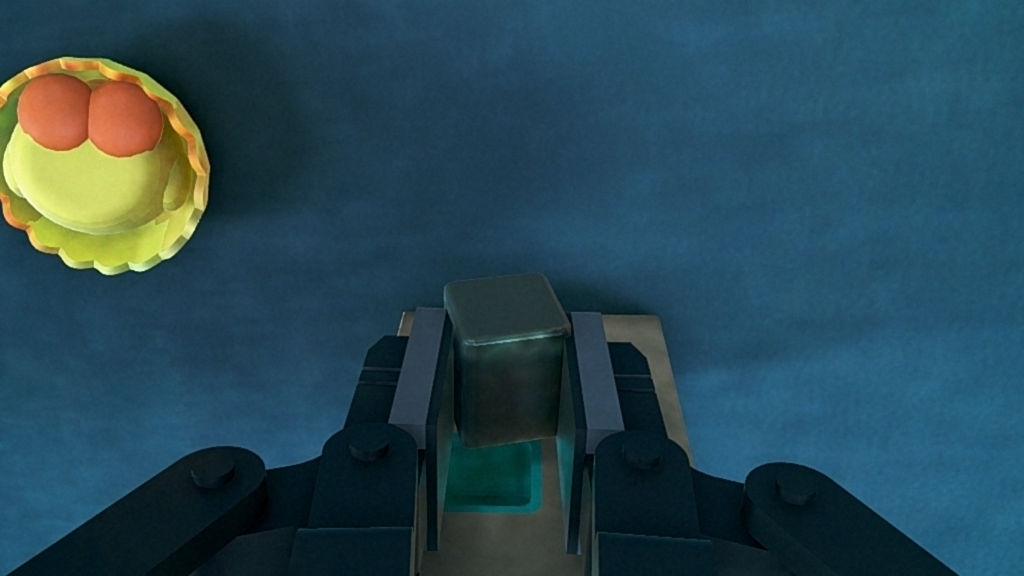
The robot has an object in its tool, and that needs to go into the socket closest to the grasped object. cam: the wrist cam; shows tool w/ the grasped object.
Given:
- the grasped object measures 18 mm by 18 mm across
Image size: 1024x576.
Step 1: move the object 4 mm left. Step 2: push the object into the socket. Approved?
Not yet. Tilt the object's back end 6° farther from the camera, pivoting on its leading end. Roll it 15° clockwise, as seen from its back end. Then make that move, and slide it straight in.
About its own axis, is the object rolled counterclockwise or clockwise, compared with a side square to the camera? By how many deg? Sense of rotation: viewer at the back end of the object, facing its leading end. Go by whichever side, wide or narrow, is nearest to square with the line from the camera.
15° counterclockwise
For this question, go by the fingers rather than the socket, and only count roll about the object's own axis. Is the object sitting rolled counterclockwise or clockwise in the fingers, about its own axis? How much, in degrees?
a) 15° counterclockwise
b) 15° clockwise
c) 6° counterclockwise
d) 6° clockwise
a
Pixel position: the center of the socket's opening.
(479, 470)
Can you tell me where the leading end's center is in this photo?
(502, 411)
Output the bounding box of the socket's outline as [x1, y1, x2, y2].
[421, 438, 531, 506]
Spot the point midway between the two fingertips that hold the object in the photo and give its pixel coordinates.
(506, 379)
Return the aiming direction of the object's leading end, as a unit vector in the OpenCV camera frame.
[-0.03, 0.84, 0.54]
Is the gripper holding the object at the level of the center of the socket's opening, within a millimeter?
no
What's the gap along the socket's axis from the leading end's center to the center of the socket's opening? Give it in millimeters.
13 mm
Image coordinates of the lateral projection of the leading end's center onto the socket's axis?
(478, 411)
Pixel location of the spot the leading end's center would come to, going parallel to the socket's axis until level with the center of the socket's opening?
(502, 470)
